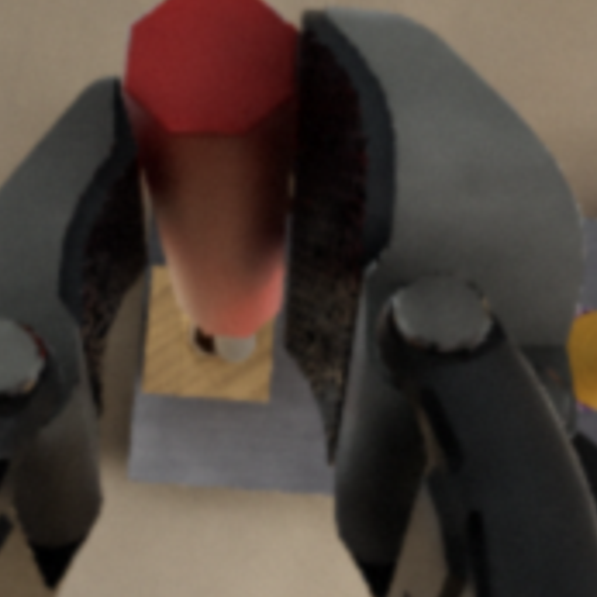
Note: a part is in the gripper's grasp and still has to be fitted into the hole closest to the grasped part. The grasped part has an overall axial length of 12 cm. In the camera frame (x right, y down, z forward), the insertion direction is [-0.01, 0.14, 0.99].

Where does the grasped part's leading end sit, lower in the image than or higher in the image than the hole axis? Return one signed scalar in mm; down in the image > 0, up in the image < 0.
2.5

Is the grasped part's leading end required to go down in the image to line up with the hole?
No

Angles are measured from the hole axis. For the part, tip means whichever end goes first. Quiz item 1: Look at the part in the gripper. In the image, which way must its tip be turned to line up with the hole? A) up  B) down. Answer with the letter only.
A

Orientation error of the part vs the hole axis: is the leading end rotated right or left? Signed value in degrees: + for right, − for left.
1.1
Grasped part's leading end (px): (234, 343)
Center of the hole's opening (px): (210, 333)
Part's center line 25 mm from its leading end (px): (232, 311)
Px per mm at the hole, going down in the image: 4.2
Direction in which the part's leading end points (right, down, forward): [0.01, 0.37, 0.93]

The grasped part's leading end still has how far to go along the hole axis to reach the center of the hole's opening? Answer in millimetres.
Hard to tell from nearly end-on: probably 7 to 31 mm. A side view would settle it.
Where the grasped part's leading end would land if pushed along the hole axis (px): (234, 344)
